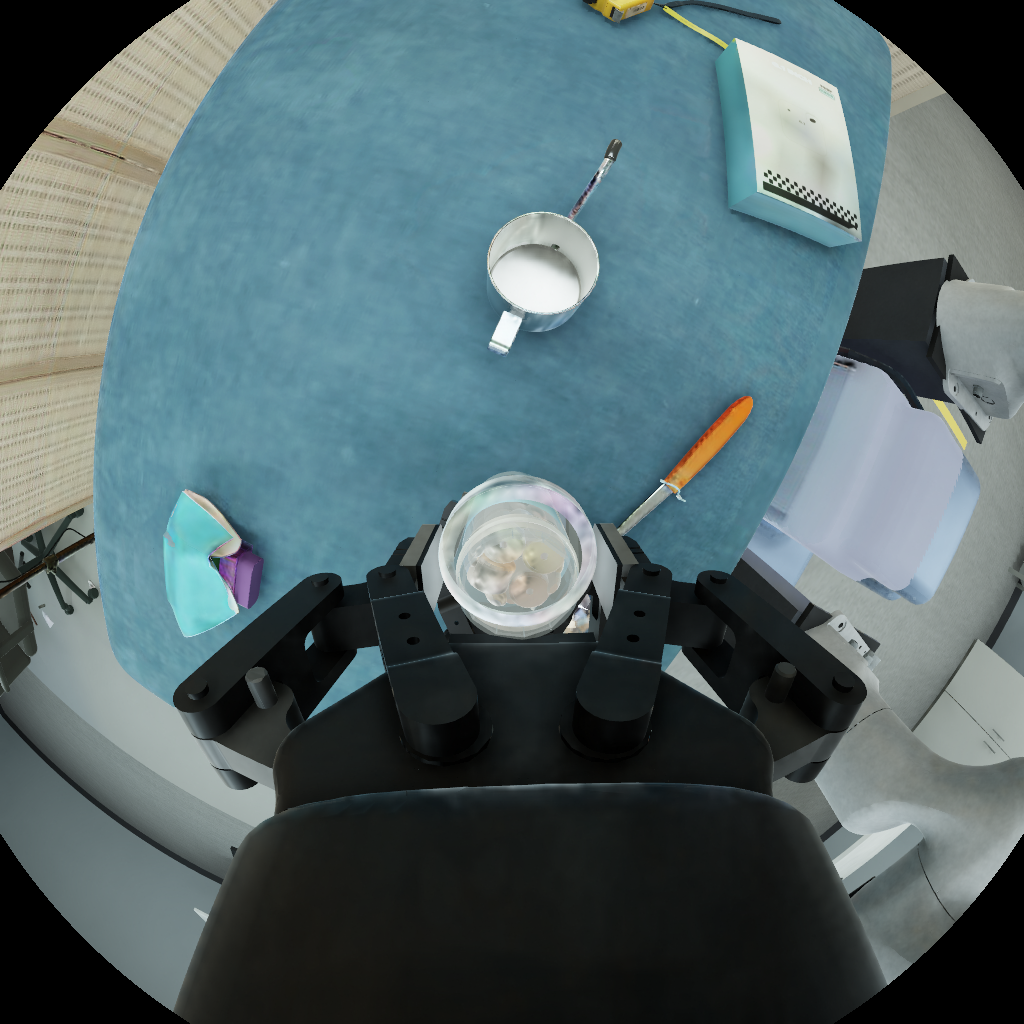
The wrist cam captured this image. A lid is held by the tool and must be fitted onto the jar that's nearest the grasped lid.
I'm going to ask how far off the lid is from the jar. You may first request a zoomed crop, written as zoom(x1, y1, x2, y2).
zoom(310, 390, 690, 770)
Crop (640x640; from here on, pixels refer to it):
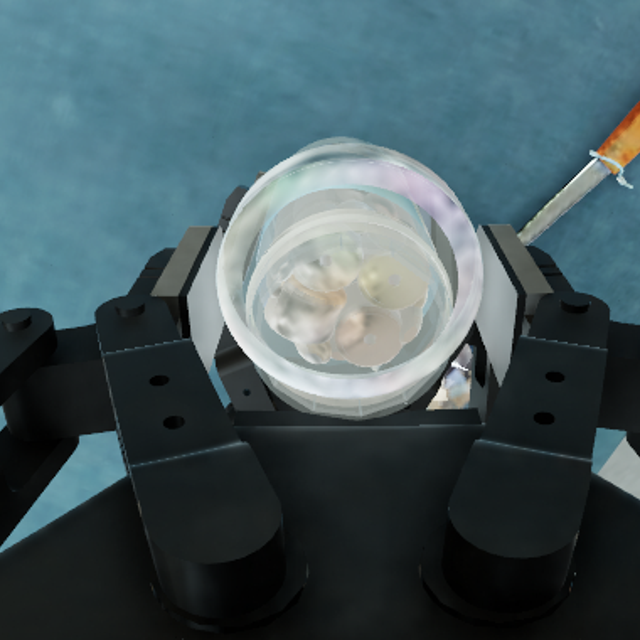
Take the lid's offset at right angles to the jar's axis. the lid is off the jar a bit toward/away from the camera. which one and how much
toward, 24 mm
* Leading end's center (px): (349, 267)
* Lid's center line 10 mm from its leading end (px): (351, 286)
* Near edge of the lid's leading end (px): (340, 143)
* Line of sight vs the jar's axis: 29.9 degrees
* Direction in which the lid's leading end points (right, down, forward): [-0.01, -0.32, 0.95]
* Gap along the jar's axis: 12 mm
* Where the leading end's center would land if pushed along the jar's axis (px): (348, 247)
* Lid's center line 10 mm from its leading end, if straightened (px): (351, 287)
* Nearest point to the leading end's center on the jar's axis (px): (356, 361)
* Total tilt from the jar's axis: 0.4 degrees
